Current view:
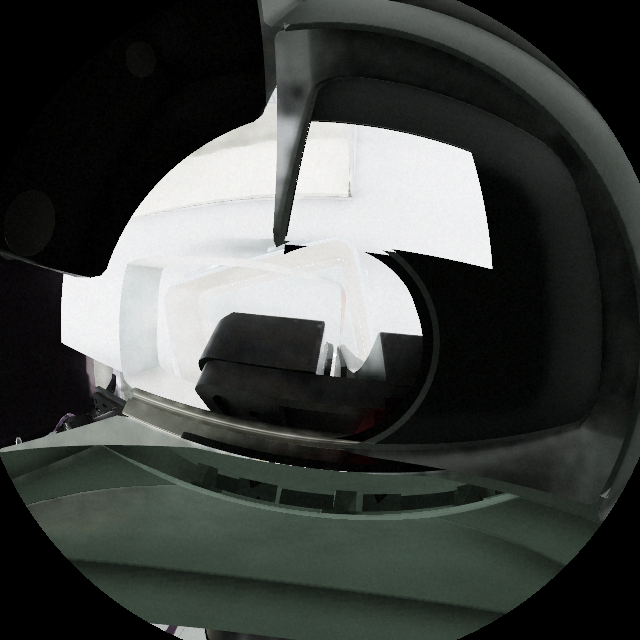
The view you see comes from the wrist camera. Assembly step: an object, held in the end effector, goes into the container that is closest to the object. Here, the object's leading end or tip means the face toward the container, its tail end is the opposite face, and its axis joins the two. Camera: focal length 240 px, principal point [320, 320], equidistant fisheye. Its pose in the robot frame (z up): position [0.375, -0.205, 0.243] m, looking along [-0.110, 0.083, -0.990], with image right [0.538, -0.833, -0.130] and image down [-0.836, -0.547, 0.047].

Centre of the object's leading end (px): [231, 333]
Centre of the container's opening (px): [253, 330]
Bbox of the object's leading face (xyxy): [157, 261, 349, 416]
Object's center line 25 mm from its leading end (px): [216, 338]
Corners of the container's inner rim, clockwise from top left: [164, 289], [350, 237], [377, 379], [187, 400]
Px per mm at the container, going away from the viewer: 1.1
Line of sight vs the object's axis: 30°
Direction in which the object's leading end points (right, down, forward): [0.13, -0.09, 0.99]
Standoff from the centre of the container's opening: 5.6 mm
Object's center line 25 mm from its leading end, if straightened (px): [216, 336]
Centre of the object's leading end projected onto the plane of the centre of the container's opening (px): [234, 332]

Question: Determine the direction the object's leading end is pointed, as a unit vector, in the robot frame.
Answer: [0.03, 0.03, -1.00]

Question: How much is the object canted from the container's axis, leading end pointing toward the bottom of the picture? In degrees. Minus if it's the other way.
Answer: -2

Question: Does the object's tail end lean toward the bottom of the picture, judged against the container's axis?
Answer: Yes

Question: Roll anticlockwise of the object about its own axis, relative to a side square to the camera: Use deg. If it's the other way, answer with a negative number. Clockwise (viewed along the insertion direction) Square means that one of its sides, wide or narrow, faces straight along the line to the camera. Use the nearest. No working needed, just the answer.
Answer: -24

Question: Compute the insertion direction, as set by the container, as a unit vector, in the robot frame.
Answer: [0.00, 0.00, -1.00]

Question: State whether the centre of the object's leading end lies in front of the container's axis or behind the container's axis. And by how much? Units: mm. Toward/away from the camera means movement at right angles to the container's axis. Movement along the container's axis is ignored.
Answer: 18.1 mm behind

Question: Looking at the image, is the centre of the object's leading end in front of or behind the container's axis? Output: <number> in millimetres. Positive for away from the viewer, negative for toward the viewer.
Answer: 18.1

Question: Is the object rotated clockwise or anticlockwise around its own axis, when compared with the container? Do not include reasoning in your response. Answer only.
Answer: Clockwise

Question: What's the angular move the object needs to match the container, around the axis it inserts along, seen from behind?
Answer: 19 degrees counterclockwise
